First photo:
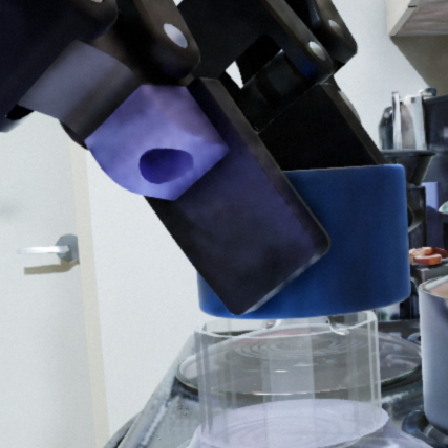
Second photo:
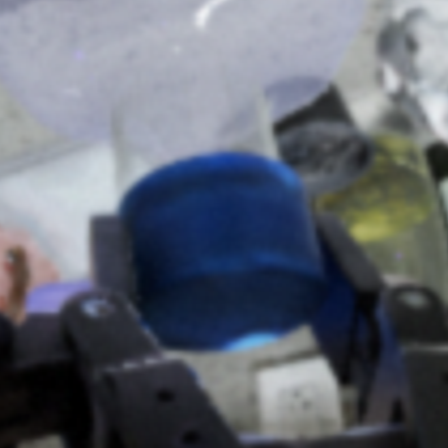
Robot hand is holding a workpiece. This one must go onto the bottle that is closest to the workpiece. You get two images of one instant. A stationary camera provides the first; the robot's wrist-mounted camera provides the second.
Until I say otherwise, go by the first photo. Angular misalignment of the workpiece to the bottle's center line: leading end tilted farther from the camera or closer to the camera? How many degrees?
1 deg closer

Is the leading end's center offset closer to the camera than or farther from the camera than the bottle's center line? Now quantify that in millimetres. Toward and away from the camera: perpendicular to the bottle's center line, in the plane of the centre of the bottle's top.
1.1 mm farther

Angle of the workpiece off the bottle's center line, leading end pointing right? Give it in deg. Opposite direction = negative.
0

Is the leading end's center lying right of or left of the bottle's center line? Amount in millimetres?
4.1 mm right
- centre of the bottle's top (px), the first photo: [286, 321]
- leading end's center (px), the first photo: [306, 304]
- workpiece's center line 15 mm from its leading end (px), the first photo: [301, 229]
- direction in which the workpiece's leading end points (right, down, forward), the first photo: [0.05, 0.99, 0.11]
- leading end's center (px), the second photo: [210, 205]
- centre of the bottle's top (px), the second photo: [198, 186]
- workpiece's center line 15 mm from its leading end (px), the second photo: [219, 266]
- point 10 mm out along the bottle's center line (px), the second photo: [203, 226]
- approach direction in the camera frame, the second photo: [-0.01, -0.79, 0.62]
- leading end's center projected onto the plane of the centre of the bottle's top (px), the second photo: [209, 194]
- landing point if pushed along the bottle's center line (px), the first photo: [307, 319]
